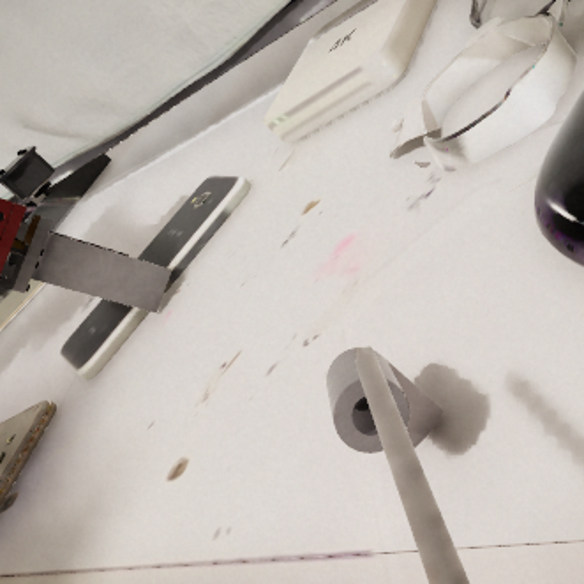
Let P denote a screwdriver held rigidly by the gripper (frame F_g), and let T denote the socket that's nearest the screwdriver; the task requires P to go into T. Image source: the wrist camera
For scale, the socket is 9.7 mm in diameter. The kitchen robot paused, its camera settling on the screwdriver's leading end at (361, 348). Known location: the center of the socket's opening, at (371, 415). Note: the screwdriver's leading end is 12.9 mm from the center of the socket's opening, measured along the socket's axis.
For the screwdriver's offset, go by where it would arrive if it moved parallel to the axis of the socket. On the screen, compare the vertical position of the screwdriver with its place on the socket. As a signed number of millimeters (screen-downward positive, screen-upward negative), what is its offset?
-18.5 mm
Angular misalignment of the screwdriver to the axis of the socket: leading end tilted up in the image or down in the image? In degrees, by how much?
up, 9°
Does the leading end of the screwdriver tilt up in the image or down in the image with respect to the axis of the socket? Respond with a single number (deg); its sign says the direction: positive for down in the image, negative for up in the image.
-9
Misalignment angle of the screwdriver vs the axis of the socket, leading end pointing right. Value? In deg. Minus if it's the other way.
-2
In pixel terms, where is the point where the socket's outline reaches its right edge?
(392, 414)
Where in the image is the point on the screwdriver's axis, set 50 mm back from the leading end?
(399, 451)
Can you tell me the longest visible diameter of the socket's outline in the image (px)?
41 px
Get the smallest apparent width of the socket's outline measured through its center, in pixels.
39 px
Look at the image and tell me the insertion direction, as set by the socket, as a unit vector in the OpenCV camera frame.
[-0.15, 0.02, 0.99]
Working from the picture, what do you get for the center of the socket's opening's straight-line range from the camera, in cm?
21.7 cm
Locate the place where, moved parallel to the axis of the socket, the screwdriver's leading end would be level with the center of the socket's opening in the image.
(356, 337)
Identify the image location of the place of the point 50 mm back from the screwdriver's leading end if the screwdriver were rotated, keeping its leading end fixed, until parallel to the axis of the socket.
(387, 408)
